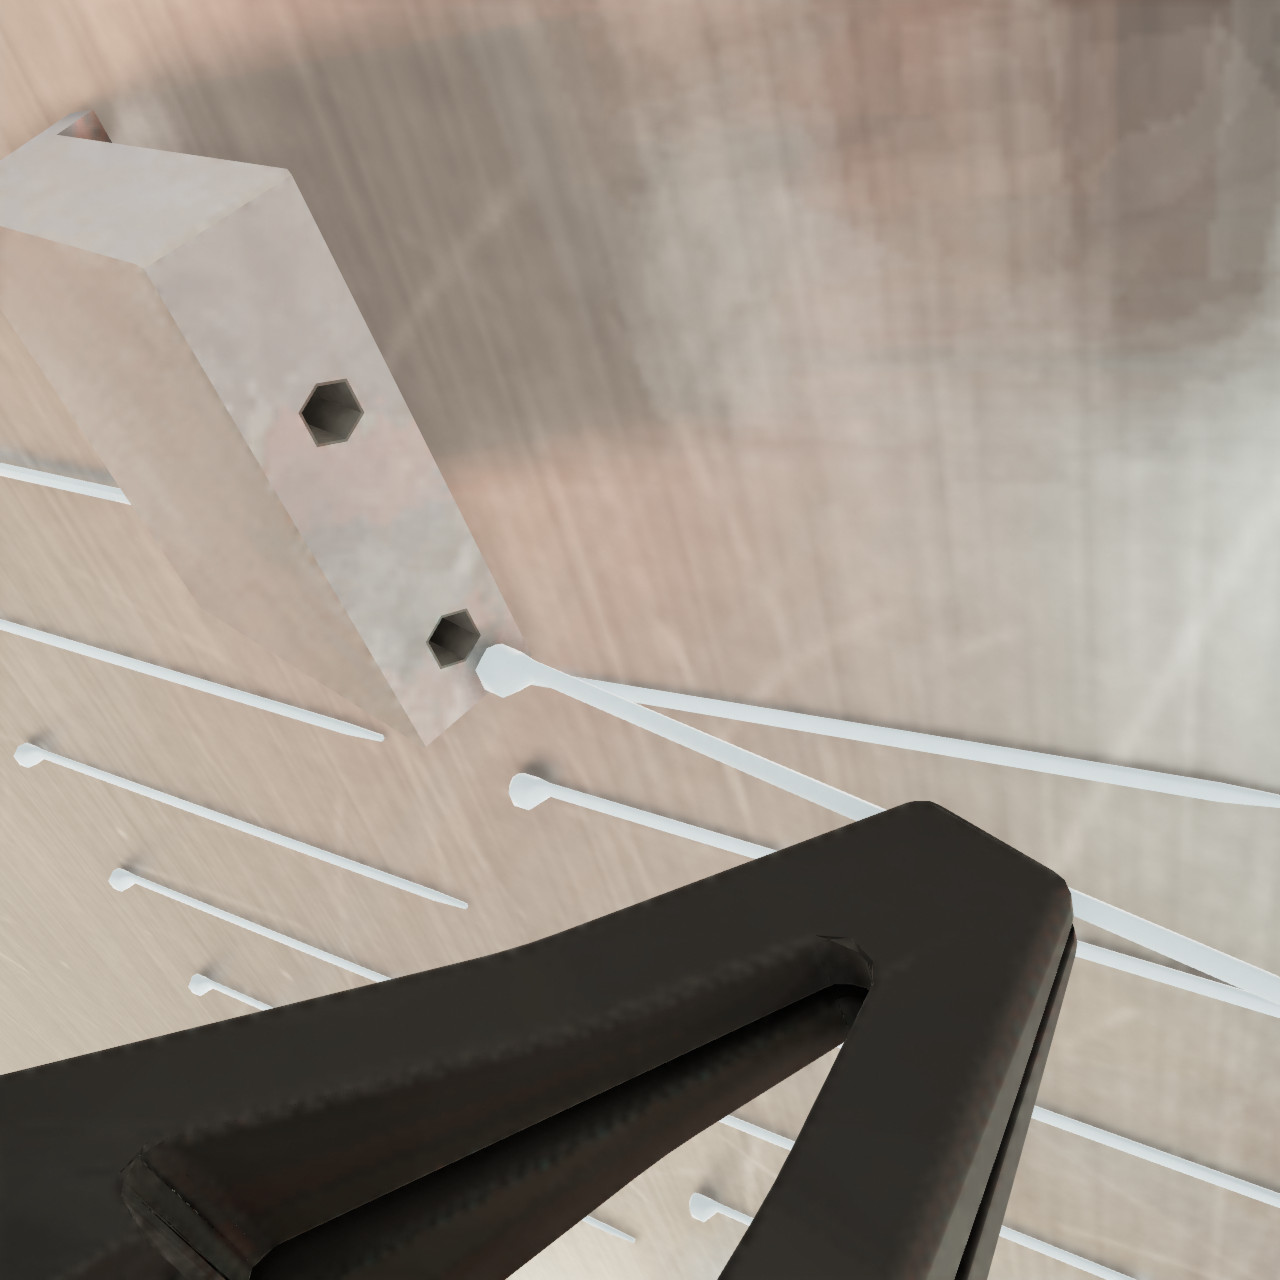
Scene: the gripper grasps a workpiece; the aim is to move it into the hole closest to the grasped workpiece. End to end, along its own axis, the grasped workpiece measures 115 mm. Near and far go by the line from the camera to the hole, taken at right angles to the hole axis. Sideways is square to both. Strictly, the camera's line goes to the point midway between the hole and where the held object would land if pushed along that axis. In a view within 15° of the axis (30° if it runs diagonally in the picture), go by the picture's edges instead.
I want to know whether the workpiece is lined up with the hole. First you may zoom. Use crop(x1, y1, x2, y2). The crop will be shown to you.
crop(320, 540, 710, 930)
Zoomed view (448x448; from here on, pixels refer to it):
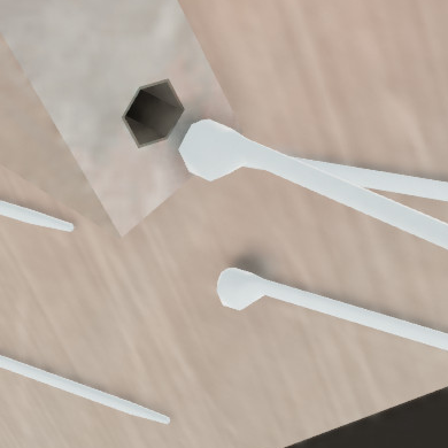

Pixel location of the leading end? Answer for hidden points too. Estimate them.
(189, 141)

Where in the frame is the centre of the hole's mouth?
(153, 113)

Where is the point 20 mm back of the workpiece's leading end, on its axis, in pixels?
(365, 218)

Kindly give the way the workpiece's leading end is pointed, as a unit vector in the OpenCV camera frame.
[-0.74, -0.29, 0.60]

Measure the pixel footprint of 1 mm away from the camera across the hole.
9.4

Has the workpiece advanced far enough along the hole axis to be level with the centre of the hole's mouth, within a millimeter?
yes

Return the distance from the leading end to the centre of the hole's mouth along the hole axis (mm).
0.6 mm

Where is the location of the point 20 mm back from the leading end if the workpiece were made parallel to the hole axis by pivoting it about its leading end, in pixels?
(341, 221)

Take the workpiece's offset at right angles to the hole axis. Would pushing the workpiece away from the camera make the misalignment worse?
Yes

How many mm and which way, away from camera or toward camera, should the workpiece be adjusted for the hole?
4.4 mm toward the camera.

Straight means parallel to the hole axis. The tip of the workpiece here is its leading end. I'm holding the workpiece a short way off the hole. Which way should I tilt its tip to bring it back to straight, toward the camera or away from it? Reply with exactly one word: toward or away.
away

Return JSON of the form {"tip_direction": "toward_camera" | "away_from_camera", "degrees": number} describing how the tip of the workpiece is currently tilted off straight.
{"tip_direction": "toward_camera", "degrees": 7}
